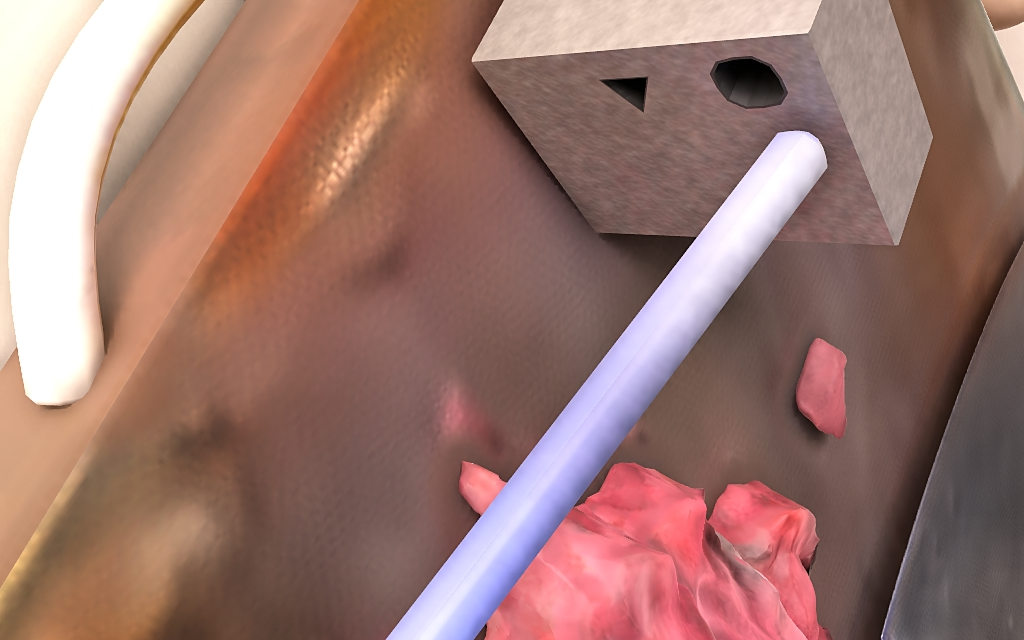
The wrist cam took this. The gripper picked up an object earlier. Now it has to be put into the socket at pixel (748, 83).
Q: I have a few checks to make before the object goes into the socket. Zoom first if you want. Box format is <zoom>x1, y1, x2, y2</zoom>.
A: <zoom>644, 0, 1024, 380</zoom>
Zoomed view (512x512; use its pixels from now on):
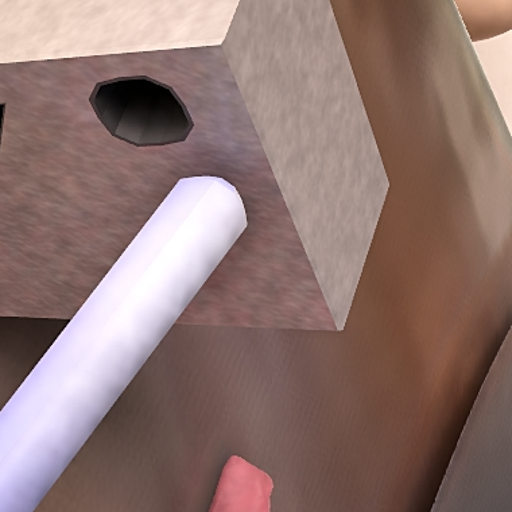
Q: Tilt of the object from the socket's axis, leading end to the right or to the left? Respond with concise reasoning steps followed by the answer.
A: Leading end at (217, 197)
30 mm back along its center line: (37, 434)
If it were straight, that would be at (113, 473)
The difference has a component of 84.9 px to the left
At about 11.98 px/mm, that's 84.9 / 11.98 = 7.1 mm
Its rear end leans asin(7.1 / 30) = 14° that way, so its leading end points to the right
Final answer: right
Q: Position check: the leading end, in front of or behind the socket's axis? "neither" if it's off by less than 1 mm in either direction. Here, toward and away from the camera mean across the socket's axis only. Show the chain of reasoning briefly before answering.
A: Leading end at (217, 197), socket at (140, 112)
Gap along the axis ≈ 3.0 mm
Pushed straight in, it lands at (226, 172)
Its miss has a component of 29.1 px away from the viewer
Scale that way ≈ 6.94 px/mm
Offset = 29.1 / 6.94 = 4.2 mm
Final answer: behind
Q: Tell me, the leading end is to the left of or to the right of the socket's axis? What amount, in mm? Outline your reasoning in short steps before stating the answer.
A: Leading end at (217, 197), socket at (140, 112)
Gap along the axis ≈ 3.0 mm
Pushed straight in, it lands at (226, 172)
Its miss has a component of 102.4 px to the right
Scale that way ≈ 11.01 px/mm
Offset = 102.4 / 11.01 = 9.3 mm
Final answer: 9.3 mm right
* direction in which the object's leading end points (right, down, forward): [0.60, -0.73, 0.33]
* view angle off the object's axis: 54°
